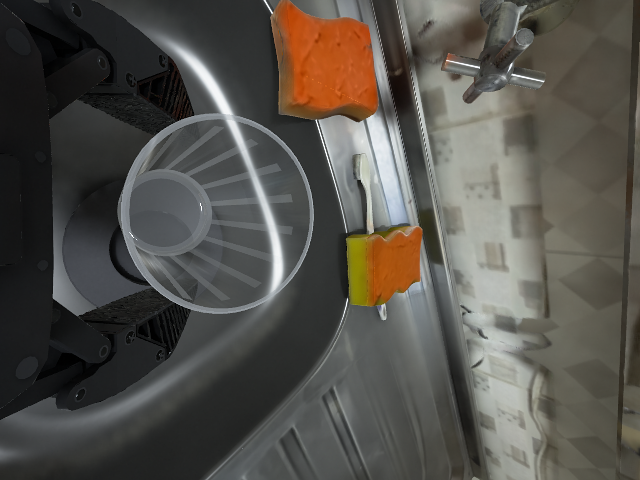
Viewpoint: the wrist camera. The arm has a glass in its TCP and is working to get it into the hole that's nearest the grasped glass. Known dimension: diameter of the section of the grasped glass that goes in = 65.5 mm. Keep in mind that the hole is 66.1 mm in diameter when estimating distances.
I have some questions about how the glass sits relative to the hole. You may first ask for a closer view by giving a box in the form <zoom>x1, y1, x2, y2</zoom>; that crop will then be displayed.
<zoom>40, 150, 290, 400</zoom>
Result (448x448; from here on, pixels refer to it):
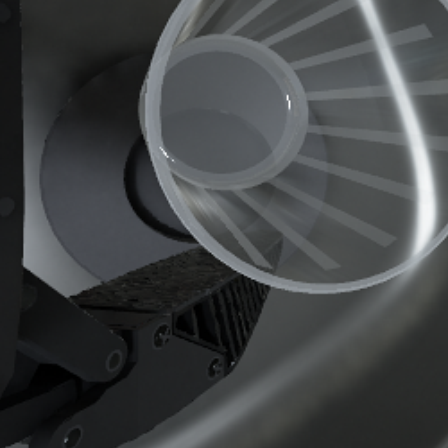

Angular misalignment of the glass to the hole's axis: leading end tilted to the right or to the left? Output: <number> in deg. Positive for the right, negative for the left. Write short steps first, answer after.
Leading end at [224, 113]
50 mm back along its center line: [259, 114]
If it were straight, that would be at [258, 112]
The difference has a component of 0.9 px to the right
At about 2.88 px/mm, that's 0.9 / 2.88 = 0.3 mm
Its rear end leans asin(0.3 / 50) = 0° that way
Answer: 0

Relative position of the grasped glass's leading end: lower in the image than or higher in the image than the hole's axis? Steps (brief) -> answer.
Leading end at [224, 113], hole at [206, 176]
Gap along the axis ≈ 33.9 mm
Pushed straight in, it lands at [206, 113]
Its miss has a component of 62.6 px toward the top of the picture
Scale that way ≈ 2.05 px/mm
Offset = 62.6 / 2.05 = 30.5 mm
Answer: Higher

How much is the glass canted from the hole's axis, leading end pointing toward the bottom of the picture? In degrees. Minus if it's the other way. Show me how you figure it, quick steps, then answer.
Leading end at [224, 113]
50 mm back along its center line: [259, 114]
If it were straight, that would be at [258, 112]
The difference has a component of 2.3 px toward the bottom of the picture
At about 2.74 px/mm, that's 2.3 / 2.74 = 0.8 mm
Its rear end leans asin(0.8 / 50) = 1° that way, so its leading end points toward the top of the picture
Answer: -1

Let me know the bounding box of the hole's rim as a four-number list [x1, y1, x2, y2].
[123, 107, 276, 243]

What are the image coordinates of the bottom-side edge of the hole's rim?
[209, 242]

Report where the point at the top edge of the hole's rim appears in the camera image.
[203, 107]

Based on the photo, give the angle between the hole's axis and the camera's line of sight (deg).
12

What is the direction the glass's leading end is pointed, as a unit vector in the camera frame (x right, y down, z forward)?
[-0.65, -0.08, 0.76]
